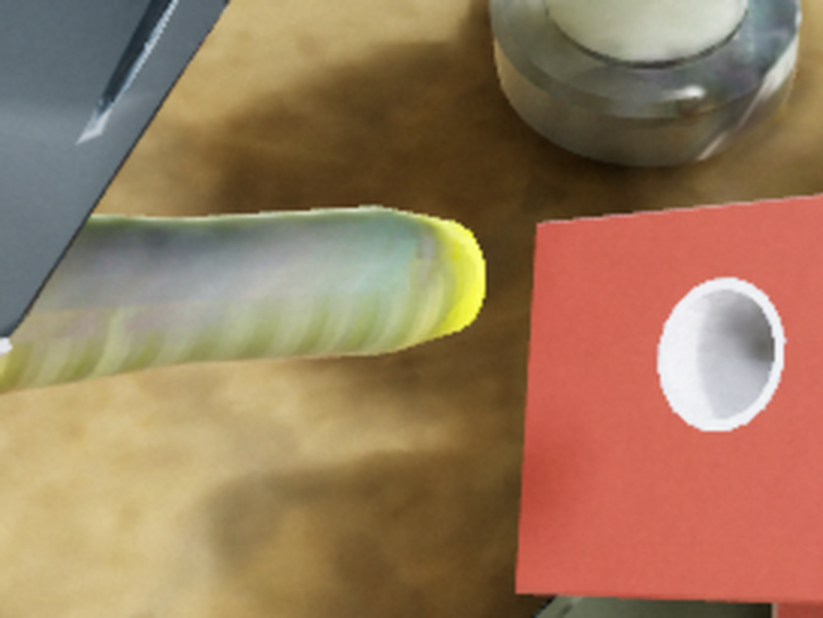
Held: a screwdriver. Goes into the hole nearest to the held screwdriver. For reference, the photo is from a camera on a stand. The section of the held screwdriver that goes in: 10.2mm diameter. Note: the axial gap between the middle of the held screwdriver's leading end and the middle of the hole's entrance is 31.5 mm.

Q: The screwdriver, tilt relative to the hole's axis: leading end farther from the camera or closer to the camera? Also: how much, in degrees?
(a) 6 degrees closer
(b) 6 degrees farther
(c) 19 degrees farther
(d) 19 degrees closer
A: a
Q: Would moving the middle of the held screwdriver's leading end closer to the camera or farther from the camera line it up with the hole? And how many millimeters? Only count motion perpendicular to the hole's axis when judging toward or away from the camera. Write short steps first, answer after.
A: Leading end at [449, 276], hole at [720, 354]
Gap along the axis ≈ 31.5 mm
Pushed straight in, it lands at [708, 323]
Its miss has a component of 16.8 px farther from the camera
Scale that way ≈ 8.96 px/mm
Offset = 16.8 / 8.96 = 1.9 mm
=> closer, 1.9 mm
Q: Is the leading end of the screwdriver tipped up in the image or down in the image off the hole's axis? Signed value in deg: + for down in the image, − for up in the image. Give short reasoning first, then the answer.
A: Leading end at [449, 276]
20 mm back along its center line: [179, 291]
If it were straight, that would be at [207, 232]
The difference has a component of 62.7 px down in the image
At about 16.19 px/mm, that's 62.7 / 16.19 = 3.9 mm
Its tail end leans asin(3.9 / 20) = 11° that way, so its leading end points up in the image
=> -11
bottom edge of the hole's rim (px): [708, 420]
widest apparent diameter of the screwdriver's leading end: 116 px
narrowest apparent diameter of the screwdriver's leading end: 74 px
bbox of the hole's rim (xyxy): [667, 289, 775, 420]
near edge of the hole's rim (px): [774, 363]
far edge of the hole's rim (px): [668, 345]
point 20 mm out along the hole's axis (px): [568, 331]
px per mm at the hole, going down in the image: 11.2
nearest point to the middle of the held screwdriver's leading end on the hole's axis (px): [460, 314]
